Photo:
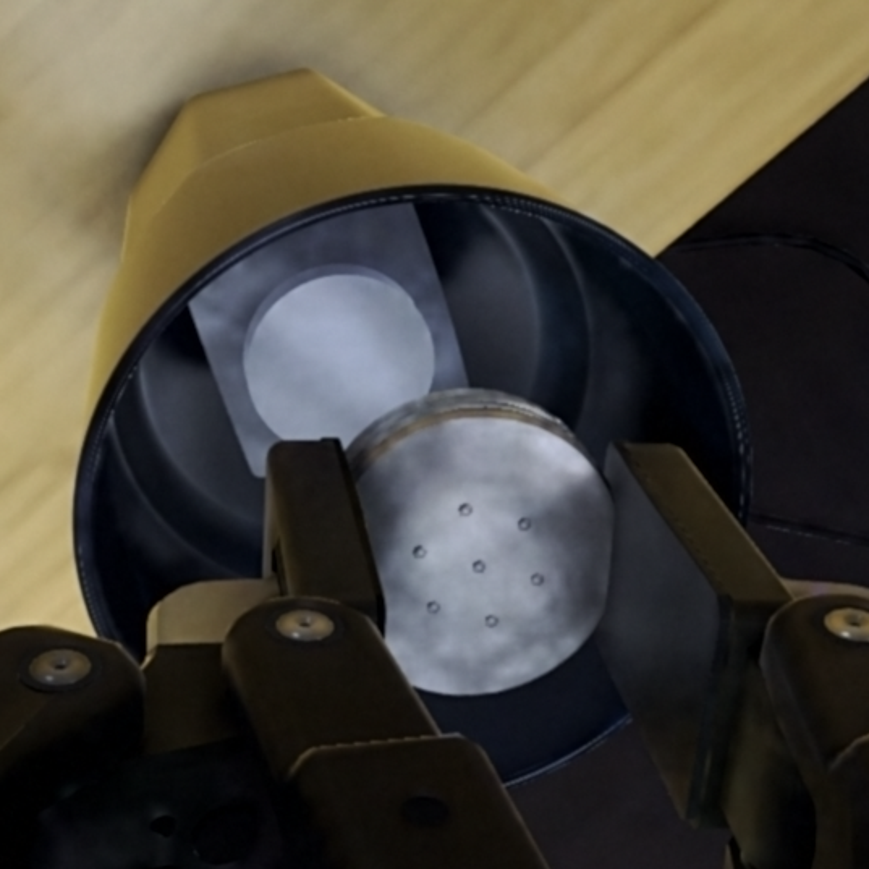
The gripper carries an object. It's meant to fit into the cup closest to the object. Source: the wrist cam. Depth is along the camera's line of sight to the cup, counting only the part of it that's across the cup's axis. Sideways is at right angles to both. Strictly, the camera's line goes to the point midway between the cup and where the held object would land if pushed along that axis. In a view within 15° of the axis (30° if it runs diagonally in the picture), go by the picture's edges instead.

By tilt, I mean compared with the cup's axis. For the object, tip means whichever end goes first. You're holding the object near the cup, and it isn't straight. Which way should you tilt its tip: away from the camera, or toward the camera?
toward
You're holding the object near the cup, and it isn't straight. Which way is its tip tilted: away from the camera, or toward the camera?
away
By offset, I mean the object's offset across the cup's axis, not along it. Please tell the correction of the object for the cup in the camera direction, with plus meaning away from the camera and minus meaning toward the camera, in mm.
+4 mm
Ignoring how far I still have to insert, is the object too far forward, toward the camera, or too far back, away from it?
It's too far forward.
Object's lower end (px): (460,529)
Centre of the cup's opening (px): (417,523)
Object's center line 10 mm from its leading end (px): (478,564)
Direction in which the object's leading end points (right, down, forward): [-0.04, -0.30, 0.95]
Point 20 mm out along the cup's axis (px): (455,609)
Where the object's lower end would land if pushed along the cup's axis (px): (437,483)
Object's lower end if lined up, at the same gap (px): (438,571)
